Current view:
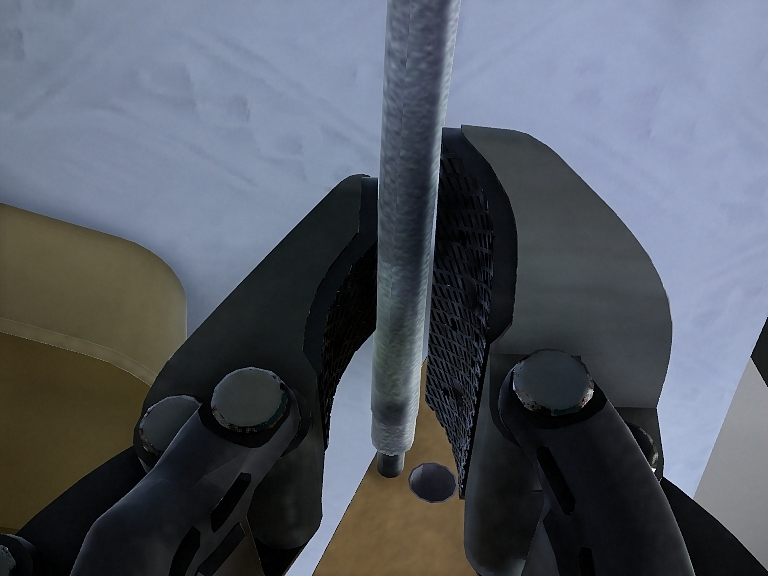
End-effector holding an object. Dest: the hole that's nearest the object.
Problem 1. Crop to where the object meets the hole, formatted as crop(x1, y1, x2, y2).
crop(290, 300, 520, 530)
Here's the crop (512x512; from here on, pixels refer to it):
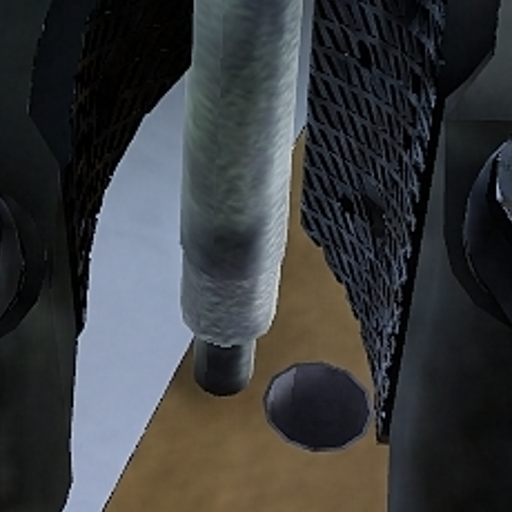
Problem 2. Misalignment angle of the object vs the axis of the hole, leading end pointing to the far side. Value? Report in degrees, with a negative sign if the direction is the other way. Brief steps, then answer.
If it were straight, the object would be seen about 39° from end-on
It's seen about 35° from end-on
Its back end leans 39 - 35 = 4° to the near side, so its leading end points to the far side
So: +4
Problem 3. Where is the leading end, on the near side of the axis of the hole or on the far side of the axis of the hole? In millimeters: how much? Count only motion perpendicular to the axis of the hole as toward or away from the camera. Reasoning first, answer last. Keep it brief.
Leading end at (222, 371), hole at (318, 406)
Gap along the axis ≈ 1.9 mm
Pushed straight in, it lands at (221, 383)
Its miss has a component of 7.7 px to the far side
Scale that way ≈ 8.05 px/mm
Offset = 7.7 / 8.05 = 1.0 mm
So: 1.0 mm to the far side
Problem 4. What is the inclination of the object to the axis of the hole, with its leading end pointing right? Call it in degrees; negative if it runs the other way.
+1
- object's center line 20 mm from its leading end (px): (232, 244)
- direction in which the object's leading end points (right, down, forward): [-0.04, 0.74, 0.67]
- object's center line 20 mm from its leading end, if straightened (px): (237, 234)
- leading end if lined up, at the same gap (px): (320, 394)
